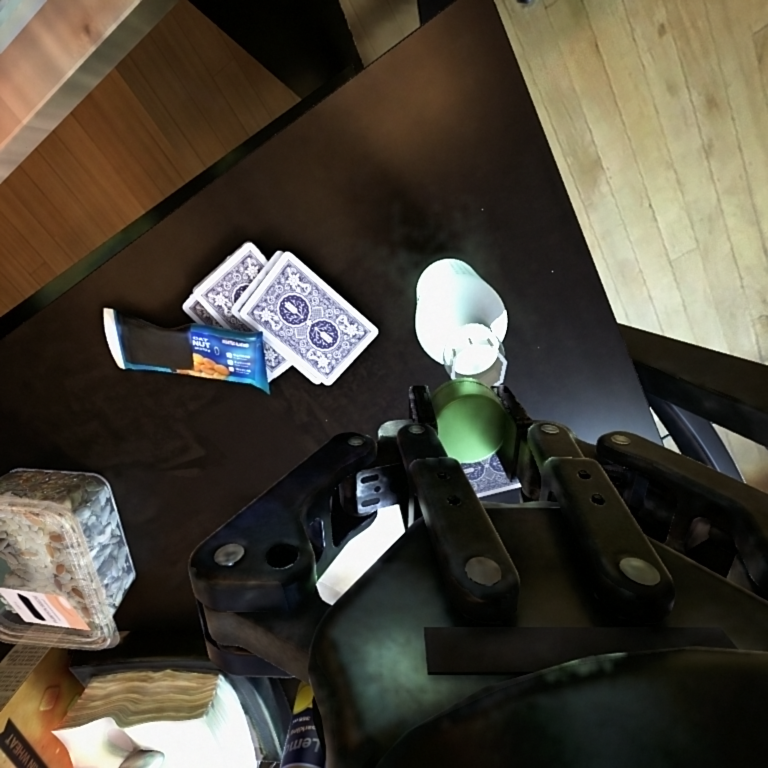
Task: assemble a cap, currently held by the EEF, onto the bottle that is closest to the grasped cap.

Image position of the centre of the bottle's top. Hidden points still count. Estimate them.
(478, 369)

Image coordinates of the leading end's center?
(461, 411)

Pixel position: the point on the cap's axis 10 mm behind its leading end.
(466, 423)

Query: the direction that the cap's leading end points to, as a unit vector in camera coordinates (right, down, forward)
[0.00, -0.37, 0.93]

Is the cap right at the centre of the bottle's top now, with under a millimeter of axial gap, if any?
no

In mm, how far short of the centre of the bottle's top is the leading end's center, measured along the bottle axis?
12 mm

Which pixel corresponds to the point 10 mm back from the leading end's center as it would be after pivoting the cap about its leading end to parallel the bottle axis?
(464, 424)

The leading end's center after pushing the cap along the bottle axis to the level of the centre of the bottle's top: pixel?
(458, 397)

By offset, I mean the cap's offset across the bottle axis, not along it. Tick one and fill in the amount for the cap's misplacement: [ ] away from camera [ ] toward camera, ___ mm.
Away from camera, 10 mm

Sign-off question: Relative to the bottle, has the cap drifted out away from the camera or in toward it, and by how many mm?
Out away from the camera, 10 mm

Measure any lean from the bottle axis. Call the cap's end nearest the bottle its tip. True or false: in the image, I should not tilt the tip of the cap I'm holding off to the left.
True

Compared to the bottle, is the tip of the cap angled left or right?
Left.

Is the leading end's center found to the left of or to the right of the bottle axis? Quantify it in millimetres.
11 mm left

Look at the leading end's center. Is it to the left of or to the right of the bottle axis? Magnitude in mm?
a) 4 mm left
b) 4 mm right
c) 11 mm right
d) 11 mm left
d
